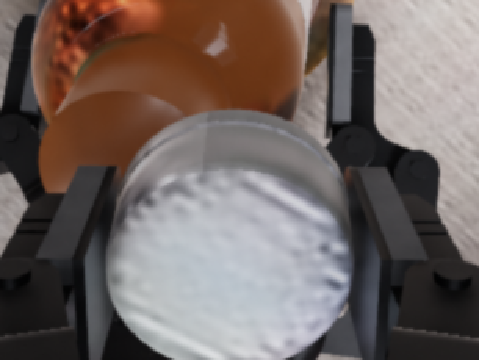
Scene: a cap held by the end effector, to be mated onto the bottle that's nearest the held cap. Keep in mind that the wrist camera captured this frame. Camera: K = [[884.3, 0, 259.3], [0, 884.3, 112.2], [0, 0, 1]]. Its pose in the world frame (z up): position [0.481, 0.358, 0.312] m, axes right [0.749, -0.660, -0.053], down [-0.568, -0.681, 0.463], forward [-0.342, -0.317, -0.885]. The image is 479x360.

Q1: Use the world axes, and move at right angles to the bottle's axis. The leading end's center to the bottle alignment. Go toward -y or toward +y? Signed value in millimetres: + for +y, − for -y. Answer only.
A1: 14.3
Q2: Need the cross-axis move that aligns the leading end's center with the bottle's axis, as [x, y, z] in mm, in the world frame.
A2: [-15.4, 14.3, 0.0]
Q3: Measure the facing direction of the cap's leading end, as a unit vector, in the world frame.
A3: [-0.09, 0.02, -1.00]
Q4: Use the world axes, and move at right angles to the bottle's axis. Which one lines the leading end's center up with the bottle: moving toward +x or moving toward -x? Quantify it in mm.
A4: -x, 15.4 mm
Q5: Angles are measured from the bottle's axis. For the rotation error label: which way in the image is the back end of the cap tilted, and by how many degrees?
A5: Right, 4°
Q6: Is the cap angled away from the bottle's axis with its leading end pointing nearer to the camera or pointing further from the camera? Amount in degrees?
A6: further, 3°
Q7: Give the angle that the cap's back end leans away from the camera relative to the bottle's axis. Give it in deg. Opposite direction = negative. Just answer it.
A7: -3
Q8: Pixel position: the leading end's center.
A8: (233, 212)
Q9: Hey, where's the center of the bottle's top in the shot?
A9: (127, 171)
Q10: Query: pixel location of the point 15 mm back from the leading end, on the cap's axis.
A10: (233, 261)
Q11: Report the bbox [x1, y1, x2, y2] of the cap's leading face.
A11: [117, 108, 347, 305]
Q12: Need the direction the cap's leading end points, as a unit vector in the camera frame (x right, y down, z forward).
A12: [-0.03, -0.43, 0.90]
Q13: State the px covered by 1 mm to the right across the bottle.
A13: 5.3
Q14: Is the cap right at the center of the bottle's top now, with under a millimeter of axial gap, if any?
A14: no
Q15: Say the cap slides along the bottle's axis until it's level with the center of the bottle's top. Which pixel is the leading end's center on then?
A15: (238, 177)
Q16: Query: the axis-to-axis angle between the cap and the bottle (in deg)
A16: 5°
